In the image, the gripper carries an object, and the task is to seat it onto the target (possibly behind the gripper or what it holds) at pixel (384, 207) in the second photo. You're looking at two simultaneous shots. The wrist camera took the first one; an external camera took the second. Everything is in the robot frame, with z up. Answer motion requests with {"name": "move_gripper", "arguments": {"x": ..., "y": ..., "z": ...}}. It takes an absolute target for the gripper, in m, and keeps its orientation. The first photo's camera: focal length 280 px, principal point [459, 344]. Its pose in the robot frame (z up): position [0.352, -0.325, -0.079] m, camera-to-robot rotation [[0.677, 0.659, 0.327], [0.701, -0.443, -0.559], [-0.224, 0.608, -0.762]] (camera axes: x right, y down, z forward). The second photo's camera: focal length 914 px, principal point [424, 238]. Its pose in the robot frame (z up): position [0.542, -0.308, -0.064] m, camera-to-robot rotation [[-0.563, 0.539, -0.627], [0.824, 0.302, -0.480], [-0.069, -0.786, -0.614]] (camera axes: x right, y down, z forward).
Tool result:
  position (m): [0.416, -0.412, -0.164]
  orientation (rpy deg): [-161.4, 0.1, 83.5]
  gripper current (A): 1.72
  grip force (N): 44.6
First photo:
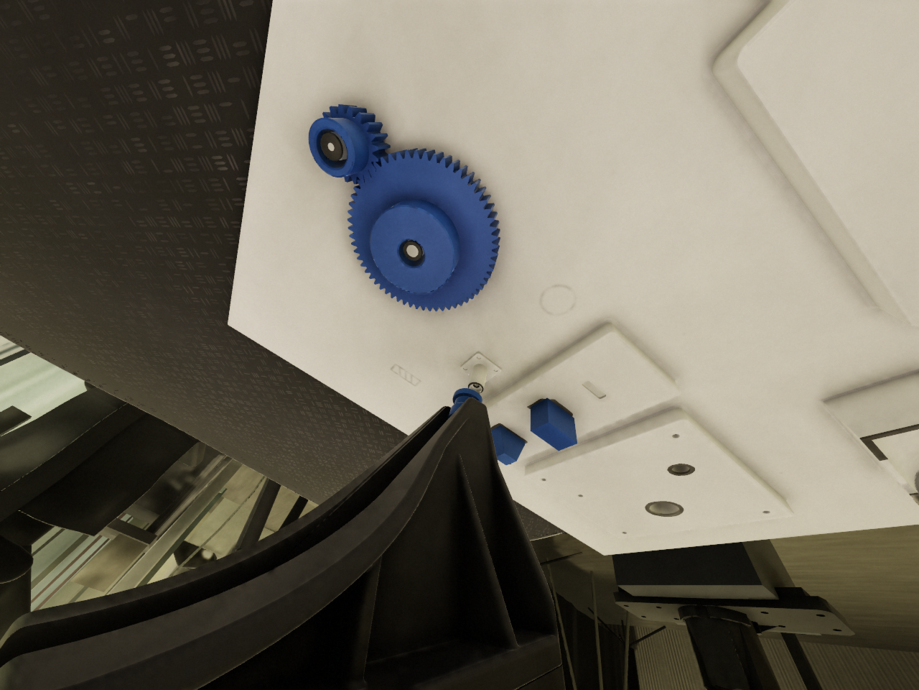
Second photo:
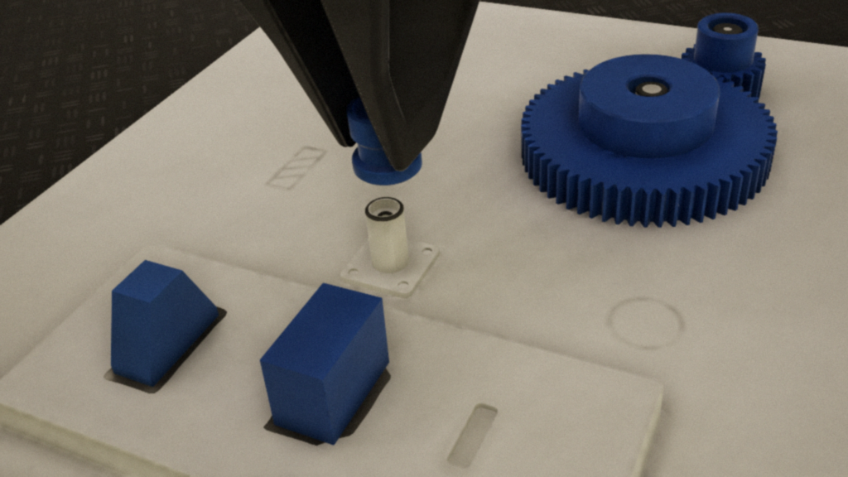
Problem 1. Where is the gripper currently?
[0.416, -0.412, -0.164]
